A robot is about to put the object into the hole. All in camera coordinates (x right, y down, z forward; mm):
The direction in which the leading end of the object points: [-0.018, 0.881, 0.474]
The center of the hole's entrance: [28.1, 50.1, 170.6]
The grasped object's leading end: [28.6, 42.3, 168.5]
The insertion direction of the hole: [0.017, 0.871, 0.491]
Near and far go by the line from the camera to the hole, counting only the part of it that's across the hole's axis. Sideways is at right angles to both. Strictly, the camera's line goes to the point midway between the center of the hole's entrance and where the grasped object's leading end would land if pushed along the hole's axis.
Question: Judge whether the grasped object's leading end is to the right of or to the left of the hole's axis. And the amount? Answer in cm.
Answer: 0.0 cm
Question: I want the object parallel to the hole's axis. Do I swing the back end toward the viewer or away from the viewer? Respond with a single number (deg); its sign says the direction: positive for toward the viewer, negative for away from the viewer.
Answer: 2
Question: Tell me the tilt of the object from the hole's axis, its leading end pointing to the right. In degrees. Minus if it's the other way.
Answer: -2
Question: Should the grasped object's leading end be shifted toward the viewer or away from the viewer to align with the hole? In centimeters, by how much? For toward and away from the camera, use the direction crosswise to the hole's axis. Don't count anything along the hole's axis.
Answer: 0.2 cm toward
